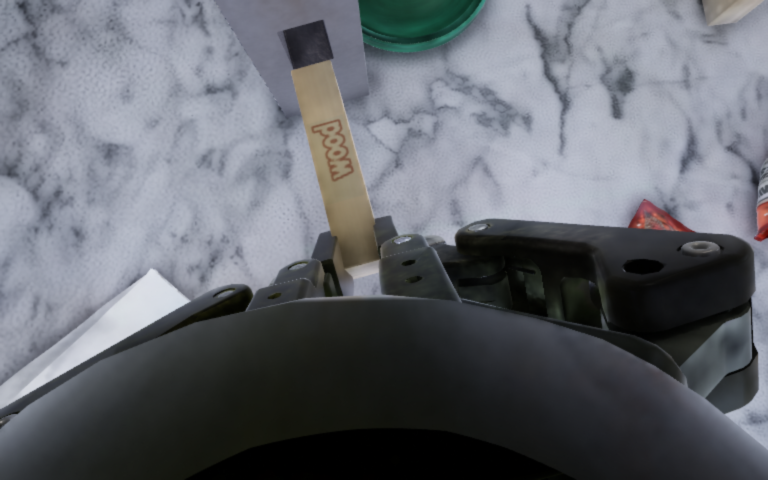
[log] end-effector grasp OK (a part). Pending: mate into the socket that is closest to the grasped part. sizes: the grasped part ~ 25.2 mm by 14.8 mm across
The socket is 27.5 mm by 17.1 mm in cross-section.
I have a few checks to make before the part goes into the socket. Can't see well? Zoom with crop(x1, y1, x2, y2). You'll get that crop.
crop(150, 0, 500, 350)
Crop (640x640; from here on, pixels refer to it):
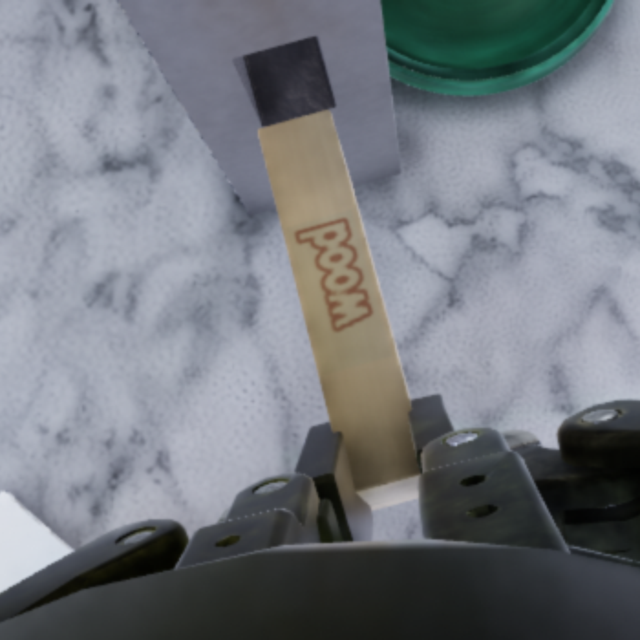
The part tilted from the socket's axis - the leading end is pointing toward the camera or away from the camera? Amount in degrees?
away, 6°
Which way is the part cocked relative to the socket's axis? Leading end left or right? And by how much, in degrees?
right, 1°
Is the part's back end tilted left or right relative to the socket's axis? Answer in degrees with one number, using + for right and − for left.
-1
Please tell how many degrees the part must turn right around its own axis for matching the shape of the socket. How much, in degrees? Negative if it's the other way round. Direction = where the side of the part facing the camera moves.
1
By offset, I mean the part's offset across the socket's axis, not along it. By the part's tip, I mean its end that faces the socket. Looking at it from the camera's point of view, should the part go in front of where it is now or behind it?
front
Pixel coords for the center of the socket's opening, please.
(288, 84)
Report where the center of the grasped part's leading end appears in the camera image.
(306, 152)
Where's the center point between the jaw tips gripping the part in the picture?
(388, 460)
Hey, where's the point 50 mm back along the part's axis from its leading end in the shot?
(364, 374)
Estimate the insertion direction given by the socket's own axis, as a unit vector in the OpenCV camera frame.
[-0.27, -0.96, 0.11]
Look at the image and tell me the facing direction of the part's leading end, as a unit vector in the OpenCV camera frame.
[-0.26, -0.94, 0.22]
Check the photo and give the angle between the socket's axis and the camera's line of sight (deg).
60°
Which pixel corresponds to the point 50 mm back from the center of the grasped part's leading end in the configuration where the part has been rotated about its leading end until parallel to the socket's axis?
(368, 380)
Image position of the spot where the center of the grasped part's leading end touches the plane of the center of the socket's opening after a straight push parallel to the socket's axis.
(289, 92)
